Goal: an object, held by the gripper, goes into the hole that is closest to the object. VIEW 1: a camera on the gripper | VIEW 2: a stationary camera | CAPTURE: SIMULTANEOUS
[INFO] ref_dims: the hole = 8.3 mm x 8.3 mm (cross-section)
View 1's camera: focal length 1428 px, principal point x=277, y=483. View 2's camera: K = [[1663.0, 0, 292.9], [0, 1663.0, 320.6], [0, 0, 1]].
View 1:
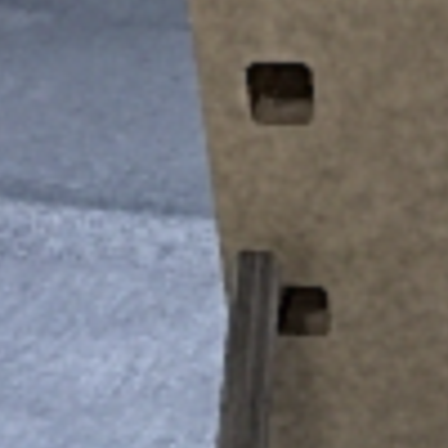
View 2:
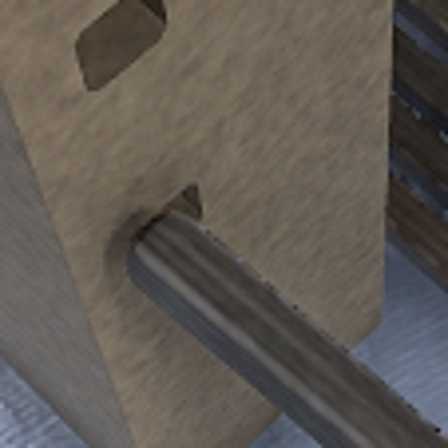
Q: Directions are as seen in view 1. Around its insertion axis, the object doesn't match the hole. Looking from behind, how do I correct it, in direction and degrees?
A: Counter-clockwise by 10°
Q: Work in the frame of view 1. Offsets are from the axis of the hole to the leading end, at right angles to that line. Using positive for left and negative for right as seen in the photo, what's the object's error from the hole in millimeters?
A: +7.7 mm
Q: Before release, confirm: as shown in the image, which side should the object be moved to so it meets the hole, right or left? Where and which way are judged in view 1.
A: Right
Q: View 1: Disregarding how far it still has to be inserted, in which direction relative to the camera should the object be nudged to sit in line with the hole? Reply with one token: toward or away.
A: away
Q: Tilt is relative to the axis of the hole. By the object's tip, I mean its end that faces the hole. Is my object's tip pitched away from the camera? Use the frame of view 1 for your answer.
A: No.
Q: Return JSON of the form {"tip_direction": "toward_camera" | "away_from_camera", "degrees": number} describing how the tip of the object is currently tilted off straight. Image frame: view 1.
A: {"tip_direction": "toward_camera", "degrees": 12}
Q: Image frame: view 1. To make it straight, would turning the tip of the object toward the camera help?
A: No
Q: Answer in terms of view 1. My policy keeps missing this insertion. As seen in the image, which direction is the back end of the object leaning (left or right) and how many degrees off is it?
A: Right, 12 degrees
